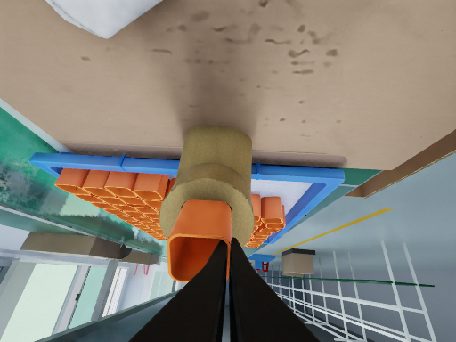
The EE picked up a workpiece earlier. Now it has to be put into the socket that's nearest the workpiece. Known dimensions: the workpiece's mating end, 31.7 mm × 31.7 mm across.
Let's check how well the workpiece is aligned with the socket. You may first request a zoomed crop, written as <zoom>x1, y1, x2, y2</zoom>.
<zoom>120, 150, 260, 290</zoom>
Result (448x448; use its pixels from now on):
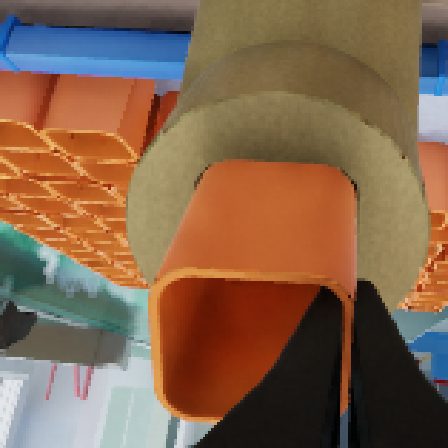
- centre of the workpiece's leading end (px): (277, 224)
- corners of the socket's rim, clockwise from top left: (191, 160), (359, 164), (355, 301), (201, 296)
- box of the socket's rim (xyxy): [191, 160, 359, 301]
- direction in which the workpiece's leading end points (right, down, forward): [0.02, -0.36, 0.93]
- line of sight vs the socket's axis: 35 deg
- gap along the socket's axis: 4 mm
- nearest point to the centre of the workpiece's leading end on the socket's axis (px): (274, 245)
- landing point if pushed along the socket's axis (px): (279, 213)

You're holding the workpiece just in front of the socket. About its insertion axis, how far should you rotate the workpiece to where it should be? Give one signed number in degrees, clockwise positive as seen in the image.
-2°

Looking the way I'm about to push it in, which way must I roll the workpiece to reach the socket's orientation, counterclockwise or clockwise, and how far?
Counterclockwise, 2°.

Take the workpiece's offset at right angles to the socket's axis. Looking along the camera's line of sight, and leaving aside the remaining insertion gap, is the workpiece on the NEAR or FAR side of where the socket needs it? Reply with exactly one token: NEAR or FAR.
NEAR

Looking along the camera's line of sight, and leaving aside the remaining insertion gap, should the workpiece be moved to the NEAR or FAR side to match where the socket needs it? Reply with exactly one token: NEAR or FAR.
FAR

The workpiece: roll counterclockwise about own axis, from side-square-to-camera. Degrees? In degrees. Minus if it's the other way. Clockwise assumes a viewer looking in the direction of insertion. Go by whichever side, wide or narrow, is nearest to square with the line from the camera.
8

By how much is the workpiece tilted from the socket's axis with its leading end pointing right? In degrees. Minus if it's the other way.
-1
